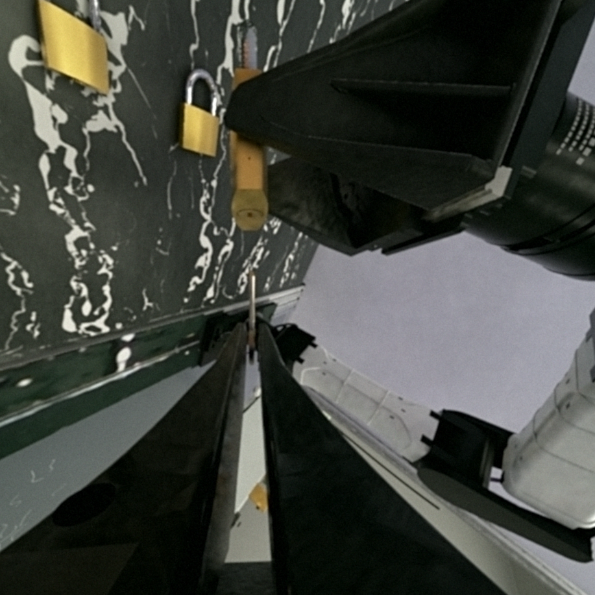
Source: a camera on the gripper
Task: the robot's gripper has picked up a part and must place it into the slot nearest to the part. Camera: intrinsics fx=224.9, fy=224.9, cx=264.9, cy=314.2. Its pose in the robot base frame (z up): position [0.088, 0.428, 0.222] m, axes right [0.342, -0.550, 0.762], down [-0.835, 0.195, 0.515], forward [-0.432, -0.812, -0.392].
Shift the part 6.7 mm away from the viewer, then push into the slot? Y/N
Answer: No. Swing the part's tail end 5° toward the viewer, pivoting on its leading end. Turn it 4° clockwise, as seen from its tail end. Then make that move, and slide it straight in.

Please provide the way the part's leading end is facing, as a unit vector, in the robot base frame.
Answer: [0.90, -0.06, -0.44]

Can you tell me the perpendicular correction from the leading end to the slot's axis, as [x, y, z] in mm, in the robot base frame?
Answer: [-2.7, -5.0, -3.5]

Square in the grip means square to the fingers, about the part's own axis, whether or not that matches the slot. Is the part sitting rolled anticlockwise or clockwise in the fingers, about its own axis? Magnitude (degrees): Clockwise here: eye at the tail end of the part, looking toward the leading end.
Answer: Unclear from this view: probably between 29° clockwise and 9° anticlockwise. I'd look again from closer, or from another side.

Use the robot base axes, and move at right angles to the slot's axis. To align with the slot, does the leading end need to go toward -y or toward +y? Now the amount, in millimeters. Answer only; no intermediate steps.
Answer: 5.0 mm -y

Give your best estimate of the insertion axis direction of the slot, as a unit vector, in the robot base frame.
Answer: [0.86, -0.12, -0.49]
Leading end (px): (251, 271)
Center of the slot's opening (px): (249, 214)
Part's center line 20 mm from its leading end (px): (251, 317)
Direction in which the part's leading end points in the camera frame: [0.01, -0.99, -0.16]
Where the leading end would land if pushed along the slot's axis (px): (250, 209)
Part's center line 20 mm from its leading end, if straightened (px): (252, 318)
